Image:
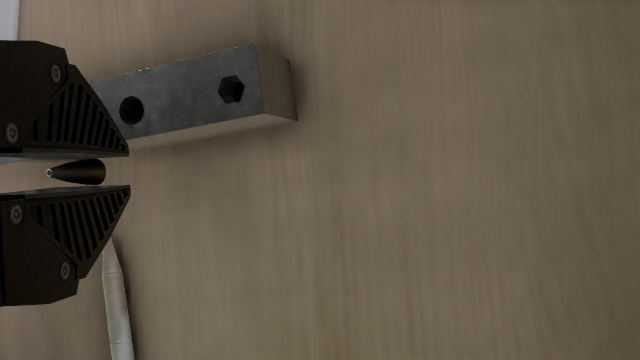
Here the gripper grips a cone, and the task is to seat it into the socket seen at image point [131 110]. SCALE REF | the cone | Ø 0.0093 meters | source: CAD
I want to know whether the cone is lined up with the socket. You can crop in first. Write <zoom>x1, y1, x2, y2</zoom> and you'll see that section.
<zoom>20, 40, 240, 260</zoom>
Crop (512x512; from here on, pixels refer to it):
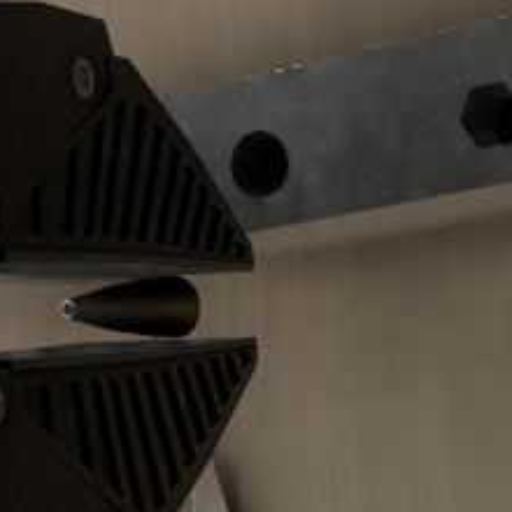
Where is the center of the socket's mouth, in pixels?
(259,164)
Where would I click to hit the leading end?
(177,307)
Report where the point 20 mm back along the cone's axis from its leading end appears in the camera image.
(68,309)
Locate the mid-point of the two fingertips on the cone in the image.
(164,307)
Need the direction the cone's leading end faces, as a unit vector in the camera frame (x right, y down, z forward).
[0.40, -0.03, 0.92]
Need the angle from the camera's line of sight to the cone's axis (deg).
45 degrees
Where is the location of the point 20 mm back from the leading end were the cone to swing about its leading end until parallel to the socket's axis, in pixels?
(77,307)
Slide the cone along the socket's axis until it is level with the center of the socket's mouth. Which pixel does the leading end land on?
(242,307)
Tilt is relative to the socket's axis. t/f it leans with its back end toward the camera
false
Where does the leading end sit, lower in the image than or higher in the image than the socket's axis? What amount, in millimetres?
lower, 23.3 mm
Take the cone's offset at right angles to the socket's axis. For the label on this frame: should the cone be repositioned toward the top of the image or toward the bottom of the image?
Top
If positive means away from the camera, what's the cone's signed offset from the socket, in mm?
+1.5 mm
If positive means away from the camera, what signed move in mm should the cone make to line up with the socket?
-1.5 mm
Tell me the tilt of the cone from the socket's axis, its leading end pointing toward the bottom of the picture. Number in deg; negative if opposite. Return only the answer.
-1
